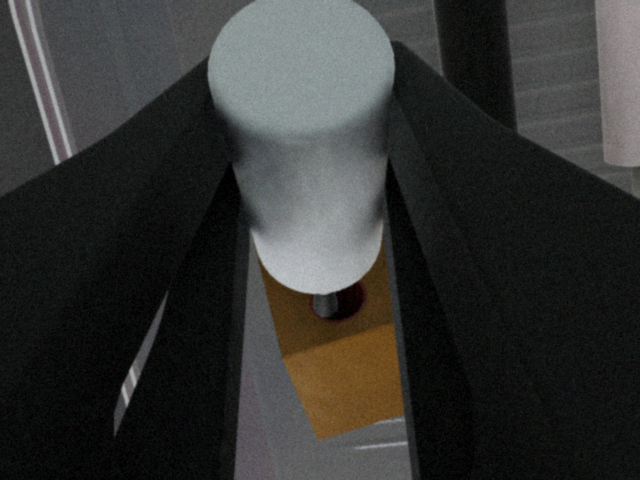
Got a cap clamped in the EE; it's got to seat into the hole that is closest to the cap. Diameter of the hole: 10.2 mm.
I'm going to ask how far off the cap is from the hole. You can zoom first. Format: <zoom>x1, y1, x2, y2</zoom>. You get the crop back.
<zoom>140, 140, 440, 440</zoom>
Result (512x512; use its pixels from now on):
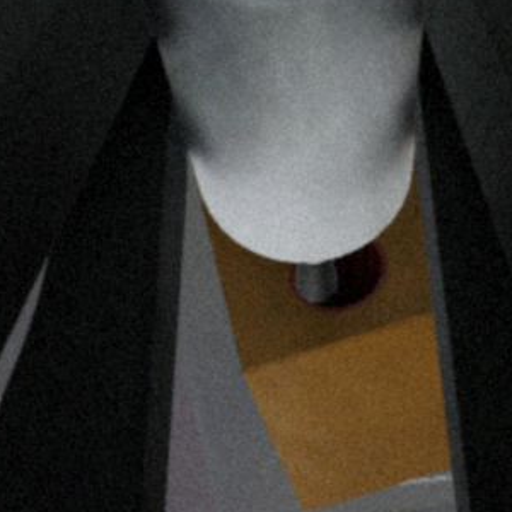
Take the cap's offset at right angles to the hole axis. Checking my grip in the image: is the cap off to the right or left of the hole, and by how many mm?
Left, 2.6 mm
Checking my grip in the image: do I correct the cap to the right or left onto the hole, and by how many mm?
Right, 2.6 mm
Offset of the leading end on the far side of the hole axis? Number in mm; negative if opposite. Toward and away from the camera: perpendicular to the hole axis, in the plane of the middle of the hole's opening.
-5.0
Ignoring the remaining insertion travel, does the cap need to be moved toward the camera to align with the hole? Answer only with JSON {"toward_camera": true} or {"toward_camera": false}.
{"toward_camera": false}
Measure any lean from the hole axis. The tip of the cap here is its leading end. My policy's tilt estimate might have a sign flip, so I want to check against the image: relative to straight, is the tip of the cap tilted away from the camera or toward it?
The tip is tilted away from the camera.
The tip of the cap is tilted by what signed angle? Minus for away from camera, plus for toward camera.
-16°
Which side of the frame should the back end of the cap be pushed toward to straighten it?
Left
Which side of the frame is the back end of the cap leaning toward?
Right
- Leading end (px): (317,283)
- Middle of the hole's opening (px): (338,269)
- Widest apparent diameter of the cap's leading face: 42 px
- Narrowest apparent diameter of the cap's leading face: 40 px
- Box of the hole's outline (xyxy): [293, 233, 382, 308]
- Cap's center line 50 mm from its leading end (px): (293,51)
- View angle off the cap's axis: 20°
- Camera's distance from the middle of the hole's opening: 14.7 cm
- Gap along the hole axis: 5.6 mm
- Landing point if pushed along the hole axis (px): (326,311)
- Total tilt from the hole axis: 16°
